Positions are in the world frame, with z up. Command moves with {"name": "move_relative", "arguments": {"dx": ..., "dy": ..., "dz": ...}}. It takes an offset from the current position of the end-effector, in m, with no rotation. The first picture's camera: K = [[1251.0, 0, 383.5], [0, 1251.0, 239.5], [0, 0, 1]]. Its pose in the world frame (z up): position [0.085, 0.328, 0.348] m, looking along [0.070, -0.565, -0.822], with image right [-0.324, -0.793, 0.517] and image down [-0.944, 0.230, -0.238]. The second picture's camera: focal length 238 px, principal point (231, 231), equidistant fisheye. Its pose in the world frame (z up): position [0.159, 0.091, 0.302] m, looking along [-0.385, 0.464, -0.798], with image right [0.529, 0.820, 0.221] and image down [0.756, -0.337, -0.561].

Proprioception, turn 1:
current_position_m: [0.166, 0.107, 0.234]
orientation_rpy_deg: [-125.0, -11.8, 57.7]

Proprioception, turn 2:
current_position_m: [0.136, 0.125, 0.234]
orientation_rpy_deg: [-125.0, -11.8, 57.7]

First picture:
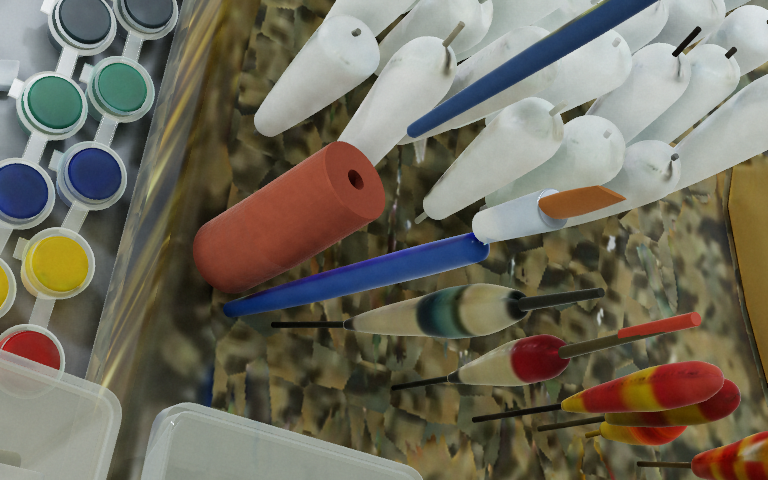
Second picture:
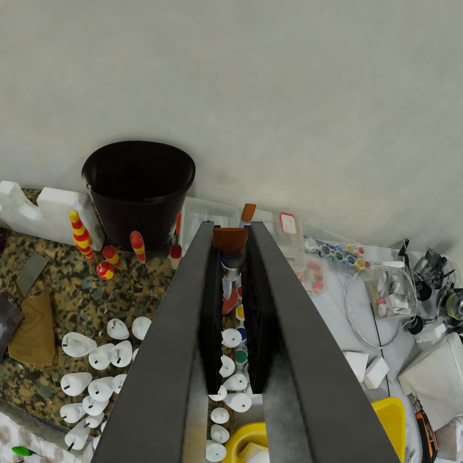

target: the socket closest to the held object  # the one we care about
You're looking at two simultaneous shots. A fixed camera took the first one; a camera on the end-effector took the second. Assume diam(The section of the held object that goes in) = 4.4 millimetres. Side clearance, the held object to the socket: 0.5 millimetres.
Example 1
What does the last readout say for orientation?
[-125.0, -11.8, 57.7]
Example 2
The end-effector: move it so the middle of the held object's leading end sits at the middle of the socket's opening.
{"name": "move_relative", "arguments": {"dx": -0.005, "dy": 0.006, "dz": -0.017}}
